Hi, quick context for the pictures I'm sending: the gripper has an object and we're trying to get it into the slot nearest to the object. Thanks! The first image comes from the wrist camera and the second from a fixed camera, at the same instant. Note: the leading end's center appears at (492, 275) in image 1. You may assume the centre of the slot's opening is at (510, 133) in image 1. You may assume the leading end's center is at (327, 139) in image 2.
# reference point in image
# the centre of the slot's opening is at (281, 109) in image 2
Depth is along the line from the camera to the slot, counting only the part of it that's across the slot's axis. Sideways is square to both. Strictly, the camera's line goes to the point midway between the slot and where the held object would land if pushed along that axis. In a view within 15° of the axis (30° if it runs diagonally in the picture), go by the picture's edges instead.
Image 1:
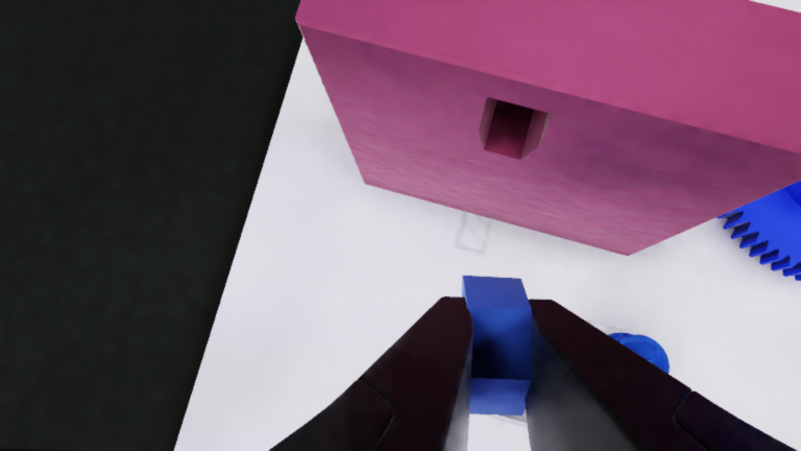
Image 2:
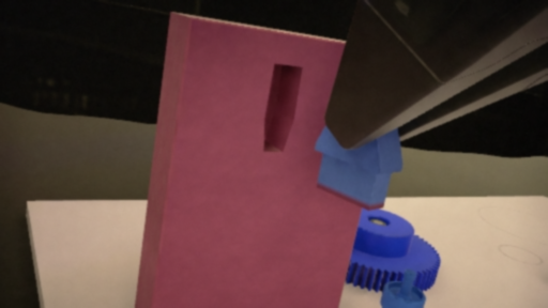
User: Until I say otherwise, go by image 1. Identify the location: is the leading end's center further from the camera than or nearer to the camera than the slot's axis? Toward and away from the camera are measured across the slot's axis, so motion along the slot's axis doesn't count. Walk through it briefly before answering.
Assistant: Image 1: leading end at (492, 275), slot at (510, 133)
Image 2: leading end at (327, 139), slot at (281, 109)
Let g be the gap along the axis, d the offset away from image 1's camera, and s the offset to the right in image 1
s ≈ 3.1 mm
In image 1 it looks 22.2 mm out along the axis: 0.95 g + 0.3 d = 22.2
In image 2 it looks 1.3 mm across the axis (down is positive): 0.93 d - 0.37 s = 1.3
Solving: g = 22.5 mm, d = 2.6 mm
So: Further
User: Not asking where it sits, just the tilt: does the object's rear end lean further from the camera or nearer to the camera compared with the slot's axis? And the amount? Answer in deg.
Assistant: Nearer, 1°
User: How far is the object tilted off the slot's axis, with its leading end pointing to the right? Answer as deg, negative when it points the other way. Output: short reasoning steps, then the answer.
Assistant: Leading end at (492, 275)
20 mm back along its center line: (492, 405)
If it were straight, that would be at (458, 399)
The difference has a component of 34.0 px to the right
At about 6.6 px/mm, that's 34.0 / 6.6 = 5.2 mm
Its rear end leans asin(5.2 / 20) = 15° that way, so its leading end points to the left
So: -15
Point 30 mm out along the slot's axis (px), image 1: (460, 315)
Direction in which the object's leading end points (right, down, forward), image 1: [0.02, -0.98, 0.19]
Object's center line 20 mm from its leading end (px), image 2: (387, 160)
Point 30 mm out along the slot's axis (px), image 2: (335, 137)
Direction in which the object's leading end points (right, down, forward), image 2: [-0.66, -0.28, 0.70]
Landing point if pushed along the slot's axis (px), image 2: (288, 118)
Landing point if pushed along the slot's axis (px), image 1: (528, 142)
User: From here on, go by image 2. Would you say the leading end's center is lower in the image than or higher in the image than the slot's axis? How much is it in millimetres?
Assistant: Lower, 1.3 mm
